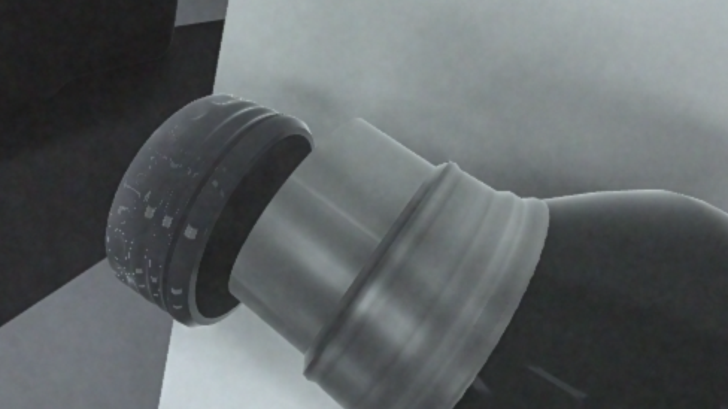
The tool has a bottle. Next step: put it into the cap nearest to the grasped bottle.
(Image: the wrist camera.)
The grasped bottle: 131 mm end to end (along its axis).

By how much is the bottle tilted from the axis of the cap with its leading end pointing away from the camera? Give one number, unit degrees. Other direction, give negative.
-4
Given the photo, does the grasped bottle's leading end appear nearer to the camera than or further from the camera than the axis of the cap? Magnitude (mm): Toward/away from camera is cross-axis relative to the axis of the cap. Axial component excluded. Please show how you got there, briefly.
Leading end at [304, 206], cap at [263, 224]
Gap along the axis ≈ 6.8 mm
Pushed straight in, it lands at [268, 188]
Its miss has a component of 11.6 px nearer to the camera
Scale that way ≈ 2.12 px/mm
Offset = 11.6 / 2.12 = 5.5 mm
So: Nearer, 5.5 mm
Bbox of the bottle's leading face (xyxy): [228, 118, 365, 294]
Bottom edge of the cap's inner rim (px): [214, 318]
